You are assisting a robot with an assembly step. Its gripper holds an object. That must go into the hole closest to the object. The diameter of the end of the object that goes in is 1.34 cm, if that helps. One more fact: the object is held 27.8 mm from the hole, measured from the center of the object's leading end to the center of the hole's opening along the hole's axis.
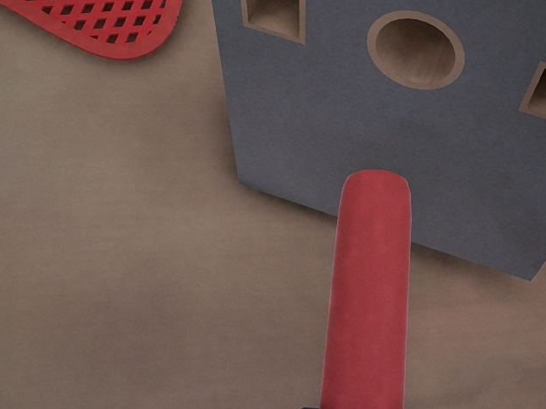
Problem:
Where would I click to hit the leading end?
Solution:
(377, 181)

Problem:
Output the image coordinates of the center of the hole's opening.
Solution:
(414, 52)

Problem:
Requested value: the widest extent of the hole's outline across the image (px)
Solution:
83

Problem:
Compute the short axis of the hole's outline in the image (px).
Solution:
61

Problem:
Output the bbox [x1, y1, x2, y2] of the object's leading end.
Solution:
[344, 167, 409, 193]

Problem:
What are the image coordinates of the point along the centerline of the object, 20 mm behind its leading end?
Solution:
(369, 287)

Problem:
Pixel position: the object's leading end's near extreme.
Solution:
(384, 168)

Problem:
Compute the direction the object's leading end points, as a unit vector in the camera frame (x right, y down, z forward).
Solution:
[0.07, -0.94, 0.34]

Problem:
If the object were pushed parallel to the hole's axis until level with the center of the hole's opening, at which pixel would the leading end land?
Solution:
(418, 75)

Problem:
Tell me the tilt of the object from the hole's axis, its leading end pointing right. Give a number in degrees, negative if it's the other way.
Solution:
-16

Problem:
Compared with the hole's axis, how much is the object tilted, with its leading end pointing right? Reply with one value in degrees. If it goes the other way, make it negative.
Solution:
-16

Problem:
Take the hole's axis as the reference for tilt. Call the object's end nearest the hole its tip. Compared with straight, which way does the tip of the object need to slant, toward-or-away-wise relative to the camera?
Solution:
Away from the camera

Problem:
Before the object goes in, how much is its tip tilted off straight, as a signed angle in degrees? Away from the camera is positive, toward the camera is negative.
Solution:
-9°

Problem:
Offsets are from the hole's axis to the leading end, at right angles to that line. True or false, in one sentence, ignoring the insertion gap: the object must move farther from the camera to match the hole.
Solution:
False, it must not move farther from the camera.

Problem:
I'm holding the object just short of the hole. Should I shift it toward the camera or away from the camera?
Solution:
I should shift it toward the camera.
